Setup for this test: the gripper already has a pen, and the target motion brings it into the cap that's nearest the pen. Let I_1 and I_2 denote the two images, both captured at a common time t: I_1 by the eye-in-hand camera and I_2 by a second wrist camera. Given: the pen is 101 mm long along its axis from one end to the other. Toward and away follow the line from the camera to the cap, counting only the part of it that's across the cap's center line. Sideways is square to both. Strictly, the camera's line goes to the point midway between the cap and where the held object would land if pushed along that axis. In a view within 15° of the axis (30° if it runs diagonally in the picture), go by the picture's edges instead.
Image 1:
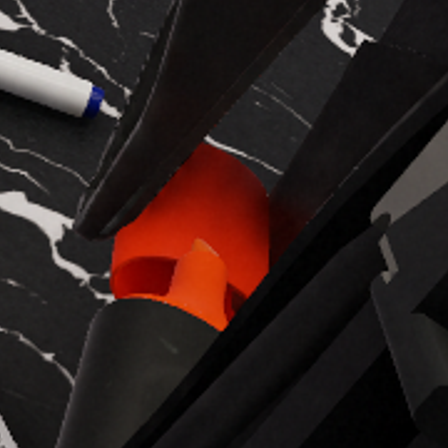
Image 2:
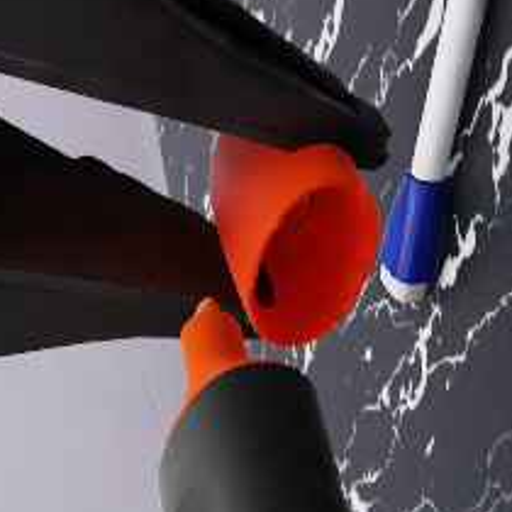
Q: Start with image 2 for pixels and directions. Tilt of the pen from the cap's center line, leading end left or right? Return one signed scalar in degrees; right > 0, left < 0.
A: 5

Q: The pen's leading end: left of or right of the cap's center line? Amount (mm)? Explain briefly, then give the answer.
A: Leading end at [203, 303], cap at [312, 268]
Gap along the axis ≈ 2.9 mm
Pushed straight in, it lands at [199, 291]
Its miss has a component of 113.2 px left
Scale that way ≈ 7.45 px/mm
Offset = 113.2 / 7.45 = 15.2 mm
=> left, 15.2 mm

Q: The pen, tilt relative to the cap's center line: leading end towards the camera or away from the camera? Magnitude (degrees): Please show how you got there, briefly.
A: Leading end at [203, 303]
30 mm back along its center line: [238, 466]
If it were straight, that would be at [256, 451]
The difference has a component of 8.0 px away from the camera
At about 6.23 px/mm, that's 8.0 / 6.23 = 1.3 mm
Its tail end leans asin(1.3 / 30) = 2° that way, so its leading end points towards the camera
=> towards, 2°
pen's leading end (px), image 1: [207, 245]
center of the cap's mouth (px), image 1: [187, 306]
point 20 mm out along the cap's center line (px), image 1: [174, 399]
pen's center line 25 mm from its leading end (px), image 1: [183, 353]
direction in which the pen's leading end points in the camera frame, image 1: [0.18, -0.50, 0.85]
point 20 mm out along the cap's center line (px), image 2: [356, 356]
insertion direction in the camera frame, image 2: [-0.18, -0.70, 0.69]
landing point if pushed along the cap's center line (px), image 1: [208, 232]

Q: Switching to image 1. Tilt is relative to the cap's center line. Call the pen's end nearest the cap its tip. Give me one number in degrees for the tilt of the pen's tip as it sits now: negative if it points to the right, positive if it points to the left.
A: -3°

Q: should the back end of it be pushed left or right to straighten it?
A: right
